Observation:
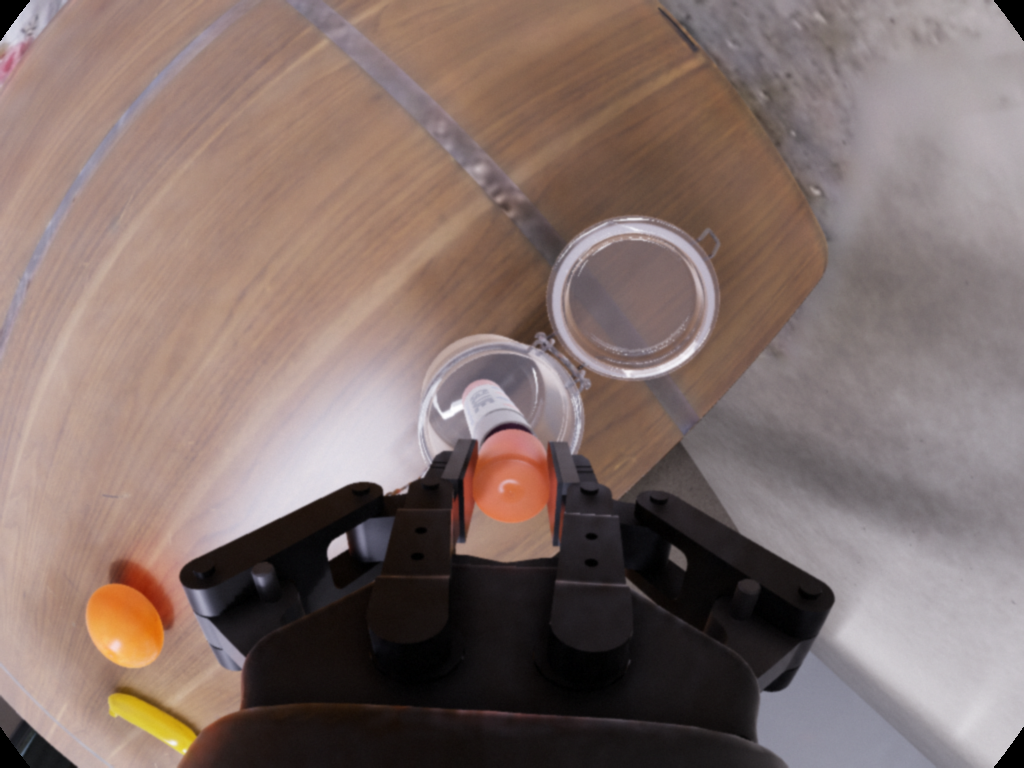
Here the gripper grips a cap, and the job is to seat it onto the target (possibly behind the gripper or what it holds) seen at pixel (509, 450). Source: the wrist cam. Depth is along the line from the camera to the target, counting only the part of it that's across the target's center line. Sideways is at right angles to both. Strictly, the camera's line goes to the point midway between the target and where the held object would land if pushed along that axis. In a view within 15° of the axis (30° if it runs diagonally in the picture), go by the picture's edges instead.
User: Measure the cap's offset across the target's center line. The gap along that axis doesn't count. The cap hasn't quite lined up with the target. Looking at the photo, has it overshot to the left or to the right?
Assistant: It has overshot to the left.

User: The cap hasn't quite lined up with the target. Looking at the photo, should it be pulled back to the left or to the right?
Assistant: It should be pulled back to the right.

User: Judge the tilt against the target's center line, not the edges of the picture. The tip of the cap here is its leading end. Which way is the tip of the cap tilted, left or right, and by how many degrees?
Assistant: Right, 12 degrees

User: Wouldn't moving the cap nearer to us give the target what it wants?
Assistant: Yes
